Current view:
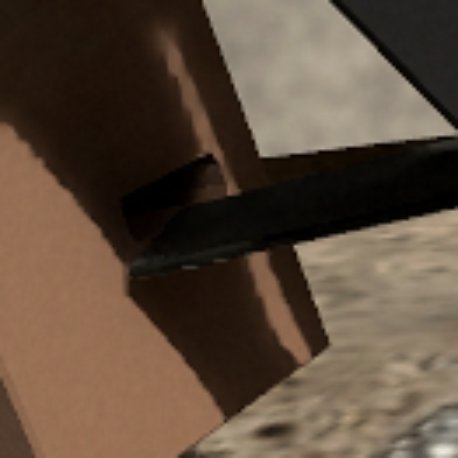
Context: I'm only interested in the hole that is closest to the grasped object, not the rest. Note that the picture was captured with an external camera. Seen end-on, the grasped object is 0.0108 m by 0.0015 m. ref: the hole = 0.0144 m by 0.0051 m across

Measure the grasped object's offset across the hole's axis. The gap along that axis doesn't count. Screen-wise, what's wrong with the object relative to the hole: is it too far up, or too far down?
It's too far down on the screen.
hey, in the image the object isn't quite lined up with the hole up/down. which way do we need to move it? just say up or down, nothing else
up
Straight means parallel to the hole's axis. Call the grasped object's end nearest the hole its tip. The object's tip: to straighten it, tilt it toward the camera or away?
Away, by 4°.
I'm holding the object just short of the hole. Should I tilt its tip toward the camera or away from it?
Away from the camera.
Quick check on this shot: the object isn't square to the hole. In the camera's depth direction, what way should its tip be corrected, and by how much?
Away from the camera, 4°
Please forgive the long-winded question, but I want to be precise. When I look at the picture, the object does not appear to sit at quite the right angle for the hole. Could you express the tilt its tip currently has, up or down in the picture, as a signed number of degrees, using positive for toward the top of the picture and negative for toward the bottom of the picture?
-3°
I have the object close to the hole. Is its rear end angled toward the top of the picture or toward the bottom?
Top
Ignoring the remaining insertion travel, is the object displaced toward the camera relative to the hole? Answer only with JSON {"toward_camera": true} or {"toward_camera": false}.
{"toward_camera": true}
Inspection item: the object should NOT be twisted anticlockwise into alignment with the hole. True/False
True
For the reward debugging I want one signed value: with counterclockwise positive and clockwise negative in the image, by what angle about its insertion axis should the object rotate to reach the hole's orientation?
-14°
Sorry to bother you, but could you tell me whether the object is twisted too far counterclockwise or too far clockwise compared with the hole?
Counterclockwise
